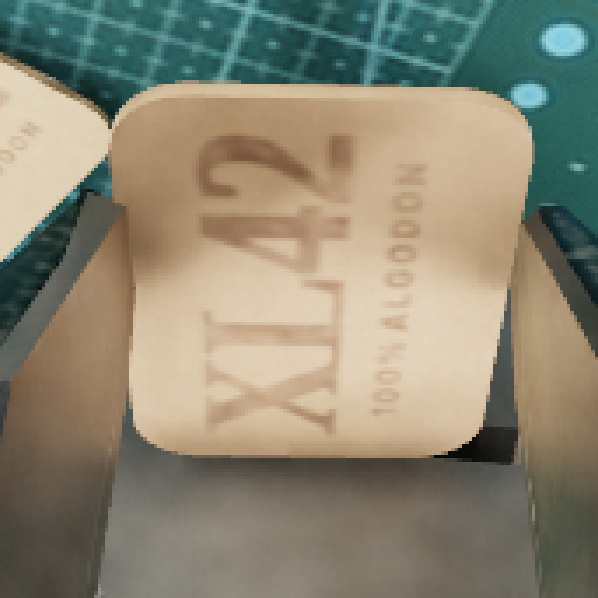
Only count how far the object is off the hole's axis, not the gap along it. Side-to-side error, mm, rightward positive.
-4 mm

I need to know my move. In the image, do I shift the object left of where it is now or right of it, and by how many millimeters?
Right of it, 4 mm

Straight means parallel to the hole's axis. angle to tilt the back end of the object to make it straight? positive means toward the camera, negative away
+1.7°

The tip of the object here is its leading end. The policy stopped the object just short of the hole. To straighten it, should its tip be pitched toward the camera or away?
Its tip should be pitched away from the camera.

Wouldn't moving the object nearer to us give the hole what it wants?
No

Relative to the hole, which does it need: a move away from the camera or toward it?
away

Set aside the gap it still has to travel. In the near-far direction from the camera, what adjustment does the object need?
Move it farther from the camera.

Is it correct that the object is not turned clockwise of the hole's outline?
Yes

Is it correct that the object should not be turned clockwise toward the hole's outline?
No
